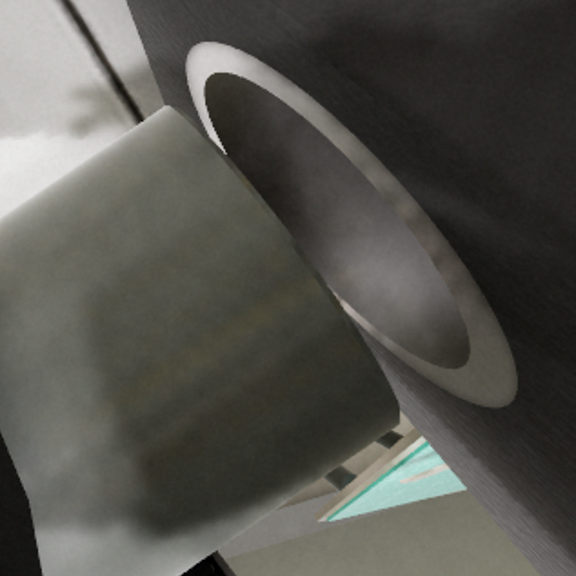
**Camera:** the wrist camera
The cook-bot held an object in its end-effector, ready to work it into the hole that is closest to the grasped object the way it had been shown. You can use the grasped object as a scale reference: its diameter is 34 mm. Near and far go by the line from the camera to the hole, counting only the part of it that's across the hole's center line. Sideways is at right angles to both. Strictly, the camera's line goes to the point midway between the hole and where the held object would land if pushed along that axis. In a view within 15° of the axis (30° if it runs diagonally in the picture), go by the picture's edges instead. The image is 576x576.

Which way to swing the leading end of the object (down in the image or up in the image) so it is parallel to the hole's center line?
Up

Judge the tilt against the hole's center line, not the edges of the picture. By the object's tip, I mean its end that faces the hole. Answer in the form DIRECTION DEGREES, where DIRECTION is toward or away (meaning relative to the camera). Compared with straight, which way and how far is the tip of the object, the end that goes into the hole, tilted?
toward 3

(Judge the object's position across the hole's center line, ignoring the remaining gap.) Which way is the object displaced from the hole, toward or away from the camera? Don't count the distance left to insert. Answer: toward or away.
toward

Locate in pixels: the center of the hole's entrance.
(308, 212)

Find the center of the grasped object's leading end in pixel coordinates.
(266, 245)

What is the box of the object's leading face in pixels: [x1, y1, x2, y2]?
[168, 103, 405, 419]

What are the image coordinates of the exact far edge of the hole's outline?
(280, 232)

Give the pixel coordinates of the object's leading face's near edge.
(288, 229)

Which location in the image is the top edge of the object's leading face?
(169, 113)

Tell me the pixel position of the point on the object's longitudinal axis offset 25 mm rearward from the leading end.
(56, 388)

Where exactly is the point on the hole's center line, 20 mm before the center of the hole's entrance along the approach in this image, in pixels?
(150, 330)

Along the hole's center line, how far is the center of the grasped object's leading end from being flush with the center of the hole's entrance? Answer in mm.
5.9 mm

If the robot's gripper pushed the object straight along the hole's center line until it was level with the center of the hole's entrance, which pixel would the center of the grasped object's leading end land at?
(313, 210)
